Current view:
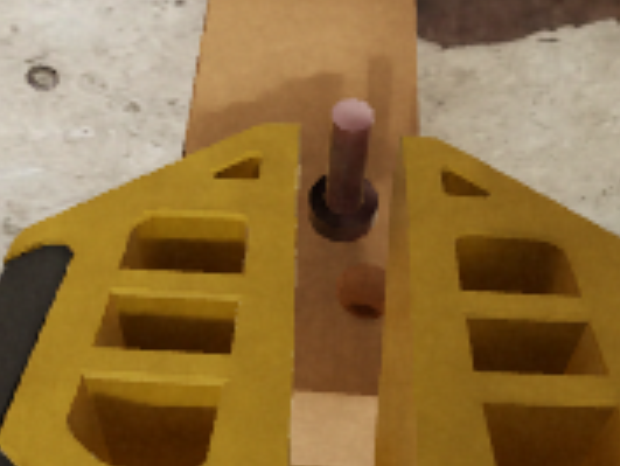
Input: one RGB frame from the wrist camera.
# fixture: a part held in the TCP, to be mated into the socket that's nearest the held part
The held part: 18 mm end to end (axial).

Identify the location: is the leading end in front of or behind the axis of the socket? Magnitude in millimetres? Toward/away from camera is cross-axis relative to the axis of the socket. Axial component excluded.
in front, 7.2 mm

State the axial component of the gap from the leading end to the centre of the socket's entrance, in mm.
26.7 mm

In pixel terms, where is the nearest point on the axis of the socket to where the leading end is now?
(391, 175)

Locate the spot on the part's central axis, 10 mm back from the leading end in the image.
(346, 162)

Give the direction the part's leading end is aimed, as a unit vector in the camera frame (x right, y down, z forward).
[0.00, 0.60, 0.80]

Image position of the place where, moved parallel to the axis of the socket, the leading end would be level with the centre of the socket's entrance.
(324, 326)

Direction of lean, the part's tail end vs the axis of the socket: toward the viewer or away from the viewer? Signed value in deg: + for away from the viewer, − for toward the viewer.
-2.0

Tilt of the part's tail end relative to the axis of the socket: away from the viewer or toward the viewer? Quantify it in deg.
toward, 2.0°

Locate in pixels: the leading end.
(342, 213)

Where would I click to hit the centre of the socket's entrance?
(367, 290)
